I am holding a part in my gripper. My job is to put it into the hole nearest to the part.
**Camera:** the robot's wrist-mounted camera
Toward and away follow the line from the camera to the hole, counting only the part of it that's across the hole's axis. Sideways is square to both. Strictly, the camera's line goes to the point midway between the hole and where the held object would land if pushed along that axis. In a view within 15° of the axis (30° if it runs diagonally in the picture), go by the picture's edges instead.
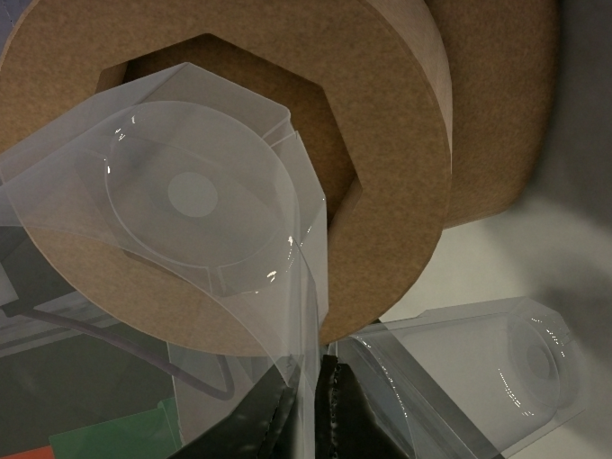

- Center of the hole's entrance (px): (215, 178)
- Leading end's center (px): (196, 188)
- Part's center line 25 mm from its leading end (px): (170, 238)
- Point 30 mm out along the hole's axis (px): (183, 240)
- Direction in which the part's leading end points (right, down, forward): [0.11, -0.53, 0.84]
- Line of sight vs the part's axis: 31°
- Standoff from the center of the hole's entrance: 2.4 mm
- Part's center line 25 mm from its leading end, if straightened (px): (168, 239)
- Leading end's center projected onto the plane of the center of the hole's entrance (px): (198, 183)
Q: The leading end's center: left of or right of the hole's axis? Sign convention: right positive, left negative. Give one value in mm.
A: -3.2
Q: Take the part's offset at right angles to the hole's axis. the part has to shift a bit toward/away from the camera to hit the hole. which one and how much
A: toward, 3.9 mm
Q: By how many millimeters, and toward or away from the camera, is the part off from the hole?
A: 3.9 mm away from the camera.
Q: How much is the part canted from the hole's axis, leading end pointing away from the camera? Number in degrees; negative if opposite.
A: +1
